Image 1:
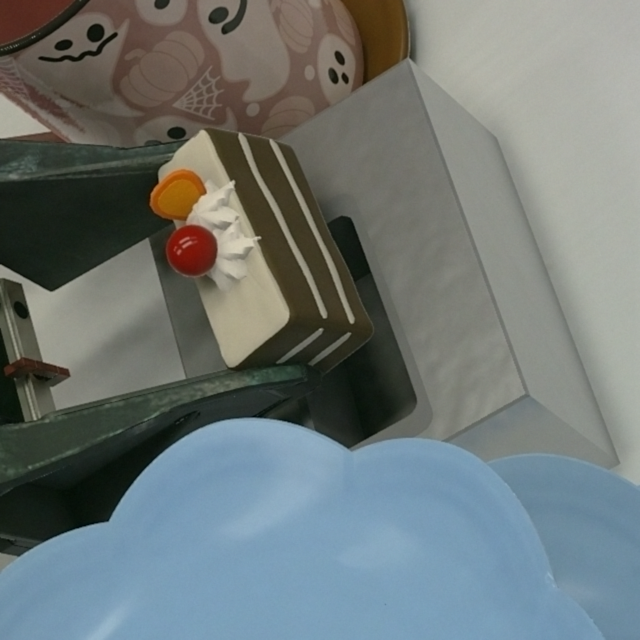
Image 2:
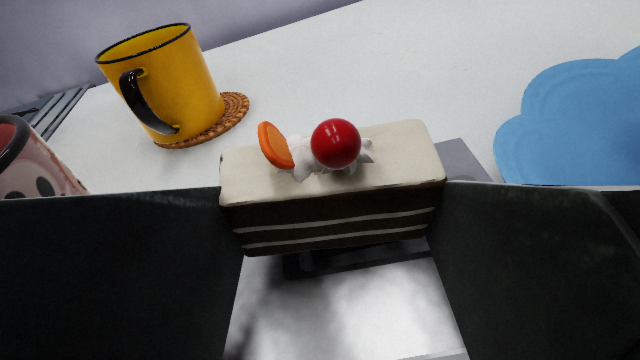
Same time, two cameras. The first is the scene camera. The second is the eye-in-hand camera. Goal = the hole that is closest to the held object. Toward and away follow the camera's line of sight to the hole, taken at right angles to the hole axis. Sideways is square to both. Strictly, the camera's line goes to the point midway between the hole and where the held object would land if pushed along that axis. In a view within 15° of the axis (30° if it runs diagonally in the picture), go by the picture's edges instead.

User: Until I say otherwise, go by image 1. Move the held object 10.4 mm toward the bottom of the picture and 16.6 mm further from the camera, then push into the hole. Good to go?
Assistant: Not yet. That move goes the wrong way. Swing the held object's rear end 17 degrees toward the top of the picture, pivoting on its leading end. Move the held object 10.4 mm toward the bottom of the picture and 16.6 mm nearer to the camera. Then slide it straight in.
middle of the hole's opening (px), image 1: (339, 333)
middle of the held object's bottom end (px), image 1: (306, 262)
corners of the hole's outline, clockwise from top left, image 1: (264, 261), (353, 207), (420, 408), (324, 463)
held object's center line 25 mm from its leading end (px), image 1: (243, 249)
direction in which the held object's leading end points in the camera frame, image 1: [0.66, 0.12, 0.74]
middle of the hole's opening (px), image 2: (384, 226)
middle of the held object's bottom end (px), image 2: (330, 219)
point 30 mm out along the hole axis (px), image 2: (375, 167)
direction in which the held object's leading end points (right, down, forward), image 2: [0.05, 0.59, 0.80]
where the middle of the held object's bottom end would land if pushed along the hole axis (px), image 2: (335, 234)
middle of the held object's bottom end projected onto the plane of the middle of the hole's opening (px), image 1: (323, 275)
